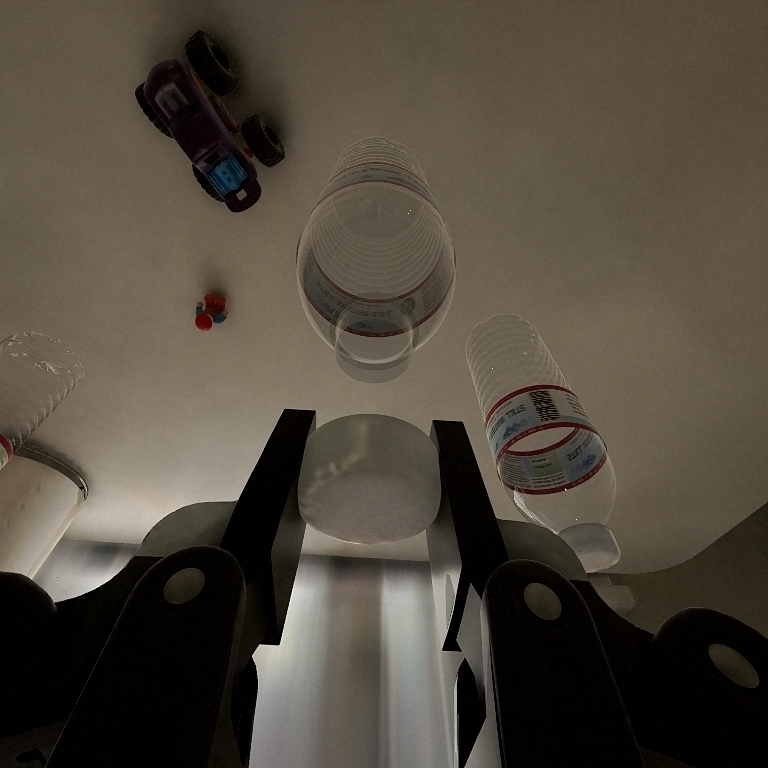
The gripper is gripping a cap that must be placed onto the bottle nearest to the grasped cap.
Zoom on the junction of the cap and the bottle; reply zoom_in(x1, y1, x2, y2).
zoom_in(210, 260, 480, 530)
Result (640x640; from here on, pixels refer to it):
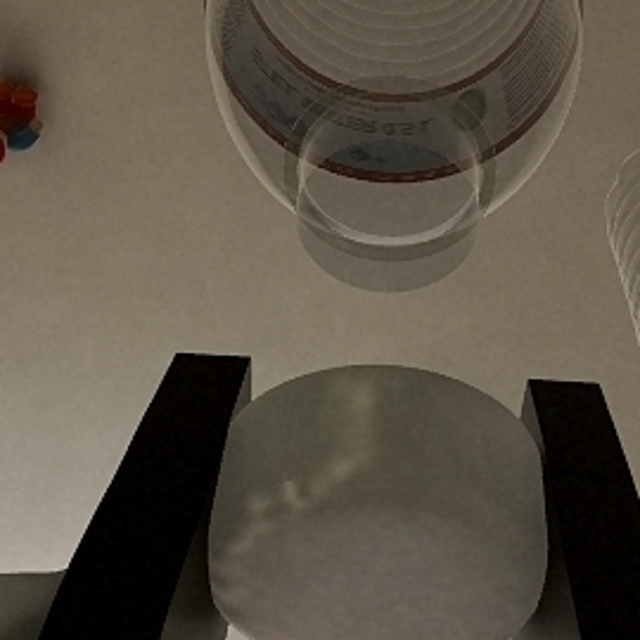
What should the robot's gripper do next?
It's lined up and straight, so push it straight on.
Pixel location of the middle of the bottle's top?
[387, 221]
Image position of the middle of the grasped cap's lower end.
[380, 476]
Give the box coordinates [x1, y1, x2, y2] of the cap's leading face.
[217, 359, 542, 569]
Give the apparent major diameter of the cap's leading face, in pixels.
325 px
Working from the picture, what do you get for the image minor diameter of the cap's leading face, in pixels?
208 px
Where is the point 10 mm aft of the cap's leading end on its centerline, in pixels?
[374, 576]
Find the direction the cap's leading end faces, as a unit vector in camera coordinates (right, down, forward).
[0.02, -0.63, 0.77]
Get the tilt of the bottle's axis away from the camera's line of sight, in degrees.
35°
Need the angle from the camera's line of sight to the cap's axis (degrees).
51°
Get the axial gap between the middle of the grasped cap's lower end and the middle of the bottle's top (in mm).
38.5 mm
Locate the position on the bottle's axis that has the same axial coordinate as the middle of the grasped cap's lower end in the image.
[376, 472]
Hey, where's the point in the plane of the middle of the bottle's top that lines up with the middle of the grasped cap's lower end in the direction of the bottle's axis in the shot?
[390, 225]
